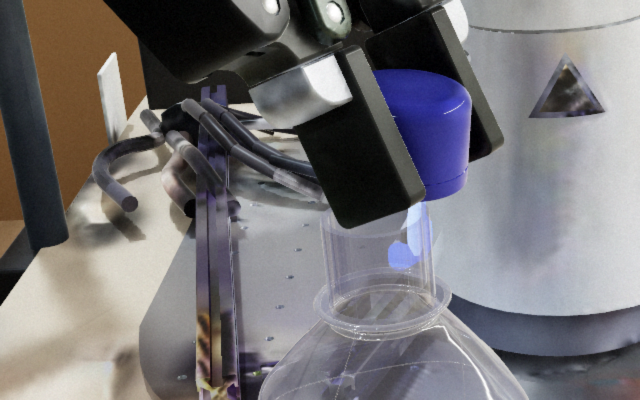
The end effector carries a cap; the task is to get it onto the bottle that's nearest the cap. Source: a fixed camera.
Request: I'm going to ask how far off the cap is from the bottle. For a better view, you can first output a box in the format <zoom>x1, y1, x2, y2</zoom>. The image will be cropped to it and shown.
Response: <zoom>230, 40, 530, 340</zoom>
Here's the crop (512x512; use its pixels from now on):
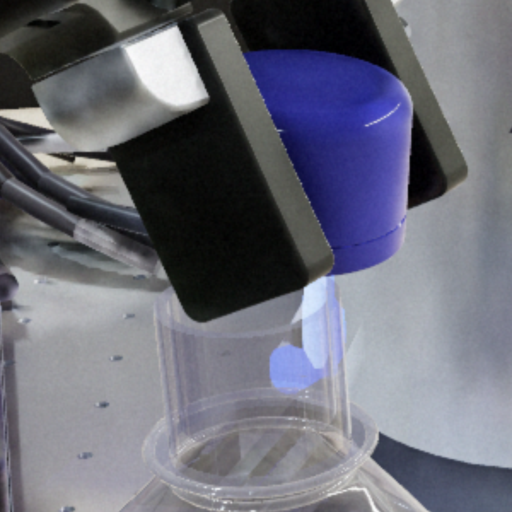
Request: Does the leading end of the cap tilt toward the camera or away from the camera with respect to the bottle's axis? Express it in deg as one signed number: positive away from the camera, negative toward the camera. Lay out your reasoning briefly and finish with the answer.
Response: Leading end at (290, 231)
20 mm back along its center line: (298, 94)
If it were straight, that would be at (279, 92)
The difference has a component of 2.3 px toward the camera
At about 2.23 px/mm, that's 2.3 / 2.23 = 1.0 mm
Its top leans asin(1.0 / 20) = 3° that way, so its leading end points away from the camera
Answer: 3
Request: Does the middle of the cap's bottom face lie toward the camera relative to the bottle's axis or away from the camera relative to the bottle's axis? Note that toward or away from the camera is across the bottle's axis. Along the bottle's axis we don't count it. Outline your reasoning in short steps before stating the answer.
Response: Leading end at (290, 231), bottle at (246, 299)
Gap along the axis ≈ 4.8 mm
Pushed straight on, it lands at (293, 263)
Its miss has a component of 31.9 px away from the camera
Scale that way ≈ 2.76 px/mm
Offset = 31.9 / 2.76 = 11.6 mm
Answer: Away
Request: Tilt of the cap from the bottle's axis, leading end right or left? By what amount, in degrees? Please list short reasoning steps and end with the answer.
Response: Leading end at (290, 231)
20 mm back along its center line: (298, 94)
If it were straight, that would be at (279, 92)
The difference has a component of 19.1 px right
At about 7.46 px/mm, that's 19.1 / 7.46 = 2.6 mm
Its top leans asin(2.6 / 20) = 7° that way, so its leading end points left
Answer: Left, 7°
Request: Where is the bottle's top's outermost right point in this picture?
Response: (341, 291)
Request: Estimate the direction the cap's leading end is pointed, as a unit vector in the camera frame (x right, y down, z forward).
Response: [-0.03, 0.91, 0.42]
